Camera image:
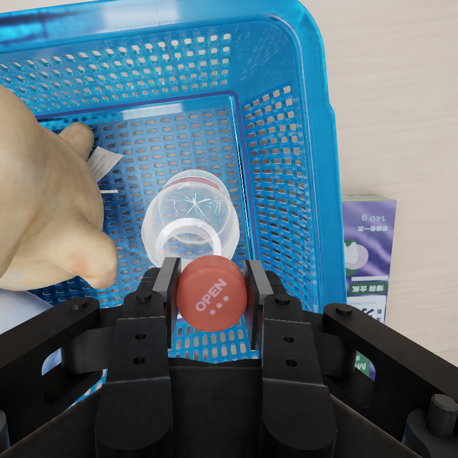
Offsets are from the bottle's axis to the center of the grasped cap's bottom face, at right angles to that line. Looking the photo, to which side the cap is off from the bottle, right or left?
Right
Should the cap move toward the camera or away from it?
toward
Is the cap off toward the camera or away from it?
away
